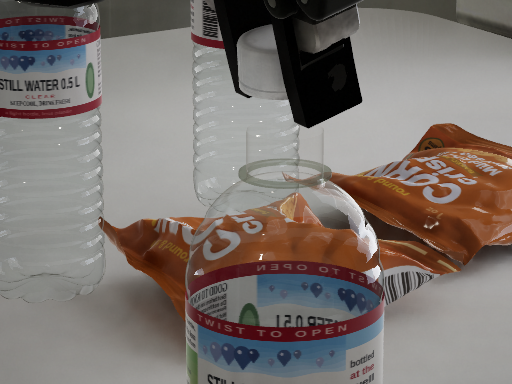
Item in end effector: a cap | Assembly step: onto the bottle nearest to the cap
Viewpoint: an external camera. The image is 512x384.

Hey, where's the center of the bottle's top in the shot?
(285, 170)

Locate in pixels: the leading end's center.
(285, 82)

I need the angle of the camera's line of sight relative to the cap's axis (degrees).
69°

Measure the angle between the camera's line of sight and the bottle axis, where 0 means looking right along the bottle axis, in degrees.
73°

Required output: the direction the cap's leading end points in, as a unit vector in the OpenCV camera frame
[0.07, 0.91, 0.41]

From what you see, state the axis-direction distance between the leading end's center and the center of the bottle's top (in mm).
31 mm

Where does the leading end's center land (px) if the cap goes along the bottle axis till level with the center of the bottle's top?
(284, 178)

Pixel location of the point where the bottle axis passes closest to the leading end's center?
(285, 75)

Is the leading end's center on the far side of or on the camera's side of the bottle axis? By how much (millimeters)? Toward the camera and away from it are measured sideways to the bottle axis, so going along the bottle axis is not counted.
Camera's side, 8 mm

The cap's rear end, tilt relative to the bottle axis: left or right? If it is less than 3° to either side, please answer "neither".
Left

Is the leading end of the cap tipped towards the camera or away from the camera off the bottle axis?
Away

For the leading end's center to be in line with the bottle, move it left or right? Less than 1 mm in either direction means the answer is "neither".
neither
